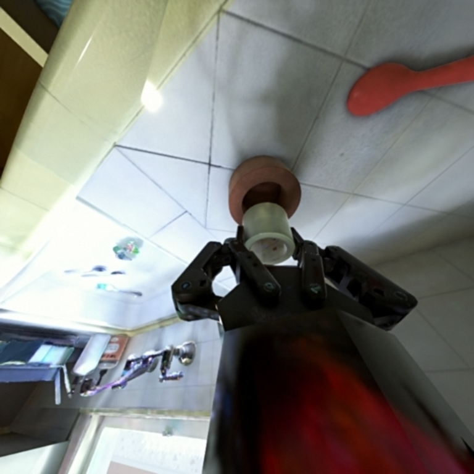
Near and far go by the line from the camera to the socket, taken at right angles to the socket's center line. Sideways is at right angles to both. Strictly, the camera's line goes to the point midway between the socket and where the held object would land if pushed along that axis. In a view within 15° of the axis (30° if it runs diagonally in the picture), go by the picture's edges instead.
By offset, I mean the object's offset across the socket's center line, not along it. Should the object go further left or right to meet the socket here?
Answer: right
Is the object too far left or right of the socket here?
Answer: left
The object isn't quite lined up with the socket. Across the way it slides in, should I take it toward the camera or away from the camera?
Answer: toward
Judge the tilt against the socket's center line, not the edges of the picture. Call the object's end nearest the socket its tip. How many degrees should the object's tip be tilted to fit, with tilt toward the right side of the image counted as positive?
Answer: -7°
